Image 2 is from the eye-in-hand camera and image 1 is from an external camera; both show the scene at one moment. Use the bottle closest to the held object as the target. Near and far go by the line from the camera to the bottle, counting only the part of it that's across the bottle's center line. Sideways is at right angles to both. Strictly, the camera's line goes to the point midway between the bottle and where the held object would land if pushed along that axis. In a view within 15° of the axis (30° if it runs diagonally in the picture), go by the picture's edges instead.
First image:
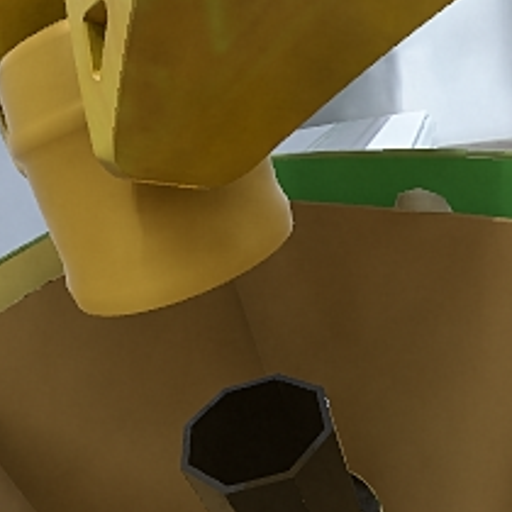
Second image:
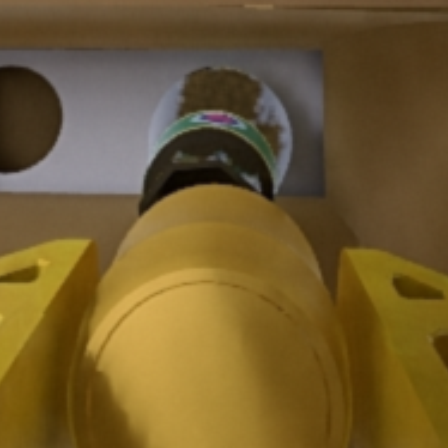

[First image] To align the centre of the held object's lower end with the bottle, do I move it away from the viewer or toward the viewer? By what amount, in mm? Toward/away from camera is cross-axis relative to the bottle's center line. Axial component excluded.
Toward, 4.6 mm
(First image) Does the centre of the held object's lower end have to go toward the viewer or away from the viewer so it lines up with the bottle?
Toward
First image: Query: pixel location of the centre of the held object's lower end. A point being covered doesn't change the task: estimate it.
(181,253)
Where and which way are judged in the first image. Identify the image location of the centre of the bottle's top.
(253,427)
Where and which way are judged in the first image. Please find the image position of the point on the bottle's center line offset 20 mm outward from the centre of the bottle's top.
(211,332)
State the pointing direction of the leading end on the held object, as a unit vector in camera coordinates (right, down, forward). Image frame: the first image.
[0.24, 0.85, 0.48]
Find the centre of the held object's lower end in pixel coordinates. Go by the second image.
(215,290)
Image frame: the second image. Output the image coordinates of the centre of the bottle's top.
(201,225)
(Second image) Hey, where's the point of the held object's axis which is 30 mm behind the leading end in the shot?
(209,390)
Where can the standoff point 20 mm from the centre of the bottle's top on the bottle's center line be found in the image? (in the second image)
(195,253)
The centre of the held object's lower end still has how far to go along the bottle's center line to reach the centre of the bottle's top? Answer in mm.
31.5 mm
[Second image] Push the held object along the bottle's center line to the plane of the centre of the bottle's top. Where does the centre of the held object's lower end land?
(220,237)
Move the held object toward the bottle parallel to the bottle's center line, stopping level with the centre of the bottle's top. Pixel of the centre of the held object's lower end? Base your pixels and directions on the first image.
(248,411)
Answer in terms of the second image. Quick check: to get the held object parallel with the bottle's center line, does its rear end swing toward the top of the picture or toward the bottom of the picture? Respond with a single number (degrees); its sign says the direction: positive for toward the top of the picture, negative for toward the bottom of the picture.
1
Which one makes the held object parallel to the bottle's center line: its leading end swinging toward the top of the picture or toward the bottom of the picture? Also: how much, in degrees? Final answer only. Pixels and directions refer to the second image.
Down, 1 deg
